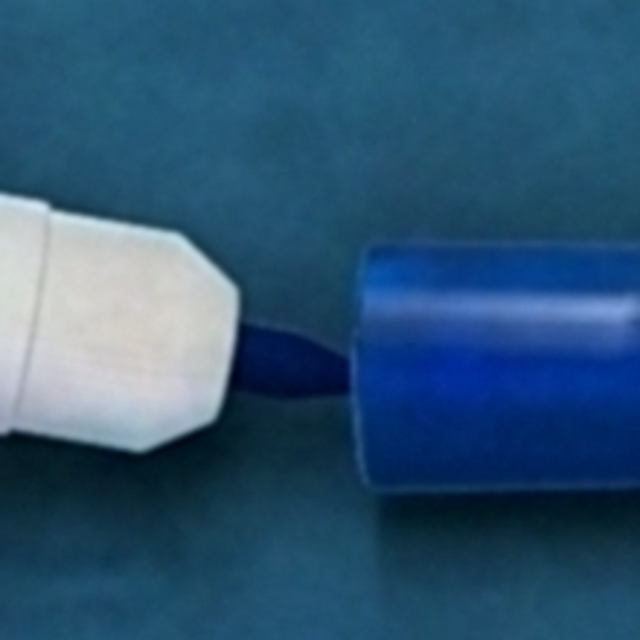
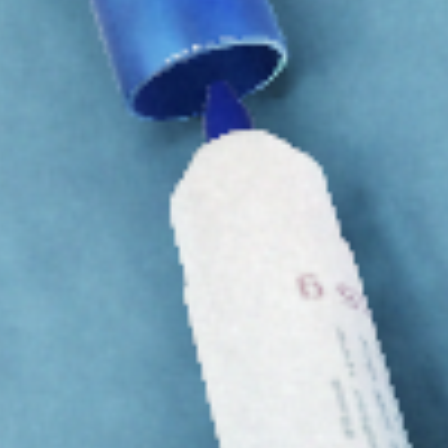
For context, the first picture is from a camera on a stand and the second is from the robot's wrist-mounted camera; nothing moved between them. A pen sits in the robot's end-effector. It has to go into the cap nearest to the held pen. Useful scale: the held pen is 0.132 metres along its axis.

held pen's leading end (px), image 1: (355, 377)
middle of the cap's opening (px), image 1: (370, 366)
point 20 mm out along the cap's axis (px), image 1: (44, 368)
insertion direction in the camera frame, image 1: [0.98, -0.01, -0.18]
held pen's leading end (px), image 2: (218, 88)
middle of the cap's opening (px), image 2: (207, 82)
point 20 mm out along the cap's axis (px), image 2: (281, 292)
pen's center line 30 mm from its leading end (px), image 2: (296, 379)
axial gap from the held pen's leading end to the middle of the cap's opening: 1 mm
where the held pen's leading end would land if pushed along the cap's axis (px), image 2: (215, 79)
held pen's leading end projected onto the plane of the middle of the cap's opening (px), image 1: (369, 377)

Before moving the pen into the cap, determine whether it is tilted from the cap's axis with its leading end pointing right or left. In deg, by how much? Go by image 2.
right, 4 degrees

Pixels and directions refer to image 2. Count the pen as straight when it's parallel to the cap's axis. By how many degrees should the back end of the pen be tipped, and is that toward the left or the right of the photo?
4°, toward the right.

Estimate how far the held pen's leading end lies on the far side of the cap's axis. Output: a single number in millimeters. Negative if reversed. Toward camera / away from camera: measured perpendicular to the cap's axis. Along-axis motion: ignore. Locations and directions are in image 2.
0

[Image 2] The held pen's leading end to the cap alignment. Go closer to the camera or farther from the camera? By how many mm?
0 mm

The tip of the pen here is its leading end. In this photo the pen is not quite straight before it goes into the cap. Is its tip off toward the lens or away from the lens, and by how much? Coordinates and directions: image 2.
Away from the lens, 18°

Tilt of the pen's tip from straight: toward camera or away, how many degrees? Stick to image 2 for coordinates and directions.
Away, 18°

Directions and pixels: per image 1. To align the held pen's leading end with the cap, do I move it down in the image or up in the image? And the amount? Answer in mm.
up, 1 mm

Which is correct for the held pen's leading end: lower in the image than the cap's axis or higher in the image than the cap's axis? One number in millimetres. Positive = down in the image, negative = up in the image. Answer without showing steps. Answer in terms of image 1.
1
